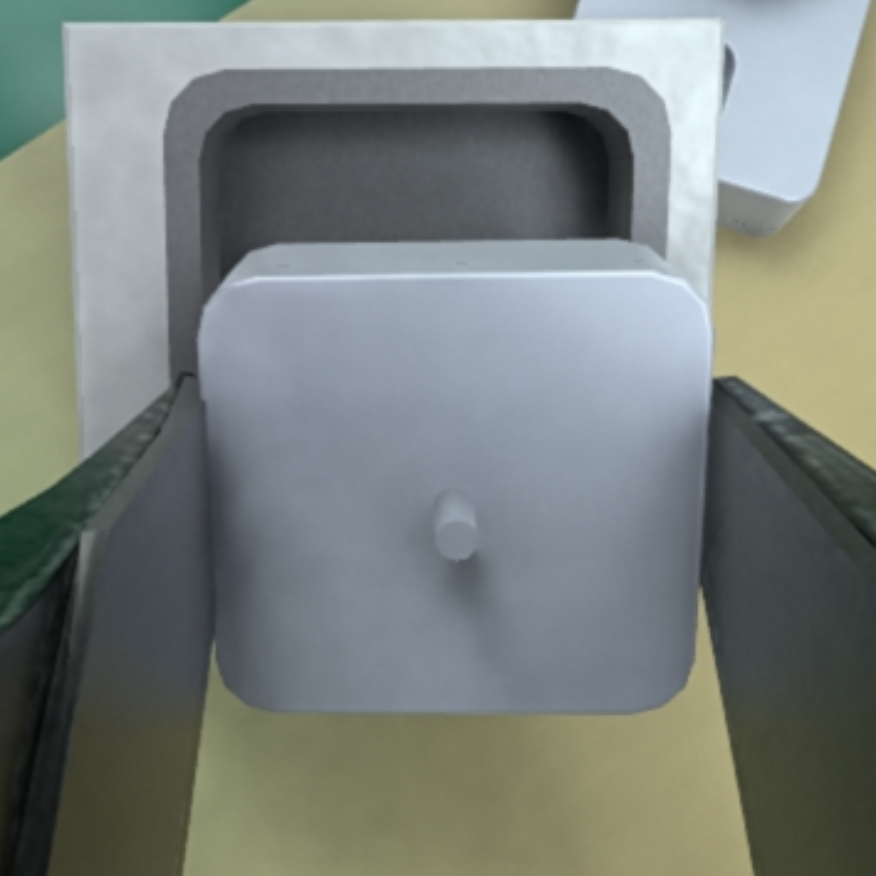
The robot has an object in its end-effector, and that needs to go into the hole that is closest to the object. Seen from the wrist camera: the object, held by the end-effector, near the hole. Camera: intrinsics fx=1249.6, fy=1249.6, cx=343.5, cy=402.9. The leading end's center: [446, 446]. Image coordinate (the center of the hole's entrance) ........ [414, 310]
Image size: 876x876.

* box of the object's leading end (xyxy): [220, 238, 677, 633]
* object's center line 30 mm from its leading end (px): [456, 537]
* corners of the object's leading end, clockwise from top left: [220, 244], [677, 238], [657, 633], [239, 633]
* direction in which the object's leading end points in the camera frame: [0.05, -0.28, 0.96]
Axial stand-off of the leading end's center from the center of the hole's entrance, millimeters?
Unclear from nearly end-on: roughly 2 to 19 mm. A look from the side would settle it.
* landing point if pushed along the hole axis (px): [443, 431]
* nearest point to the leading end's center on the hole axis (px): [415, 318]
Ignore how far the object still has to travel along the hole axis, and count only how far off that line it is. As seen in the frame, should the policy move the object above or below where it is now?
Above
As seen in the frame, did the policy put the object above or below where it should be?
Below
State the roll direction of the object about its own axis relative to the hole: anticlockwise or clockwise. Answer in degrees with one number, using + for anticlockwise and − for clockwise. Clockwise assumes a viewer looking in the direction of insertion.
1
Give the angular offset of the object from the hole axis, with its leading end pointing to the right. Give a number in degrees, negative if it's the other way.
1
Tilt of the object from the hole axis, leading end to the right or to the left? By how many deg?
right, 1°
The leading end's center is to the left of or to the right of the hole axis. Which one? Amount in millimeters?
right, 4.1 mm
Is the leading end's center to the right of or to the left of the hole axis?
right
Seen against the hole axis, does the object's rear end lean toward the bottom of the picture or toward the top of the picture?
down
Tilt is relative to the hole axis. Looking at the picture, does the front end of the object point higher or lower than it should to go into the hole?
higher
